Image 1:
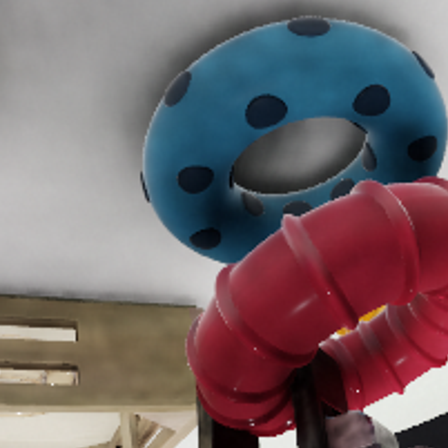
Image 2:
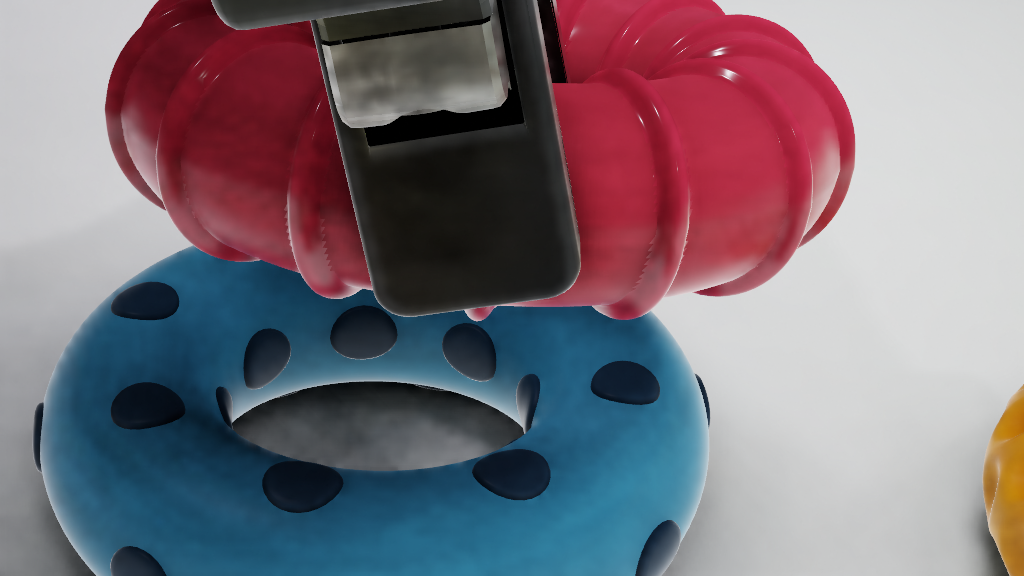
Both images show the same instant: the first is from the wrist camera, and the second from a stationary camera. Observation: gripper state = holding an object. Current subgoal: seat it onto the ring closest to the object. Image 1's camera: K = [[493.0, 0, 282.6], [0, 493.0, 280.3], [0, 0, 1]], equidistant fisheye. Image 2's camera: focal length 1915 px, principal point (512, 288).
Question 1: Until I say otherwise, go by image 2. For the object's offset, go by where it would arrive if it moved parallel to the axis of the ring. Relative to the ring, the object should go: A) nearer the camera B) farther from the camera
B

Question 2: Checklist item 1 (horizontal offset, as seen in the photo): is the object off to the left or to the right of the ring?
Right

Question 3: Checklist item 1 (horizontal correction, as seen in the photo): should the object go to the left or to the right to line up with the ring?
Left

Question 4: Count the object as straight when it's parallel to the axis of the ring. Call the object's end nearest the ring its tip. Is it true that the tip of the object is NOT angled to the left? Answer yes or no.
no

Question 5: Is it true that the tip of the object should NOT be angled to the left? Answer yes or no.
yes

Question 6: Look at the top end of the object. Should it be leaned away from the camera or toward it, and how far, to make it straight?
Toward the camera, 11 degrees

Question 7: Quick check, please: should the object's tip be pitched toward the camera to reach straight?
No

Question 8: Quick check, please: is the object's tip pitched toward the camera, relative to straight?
Yes
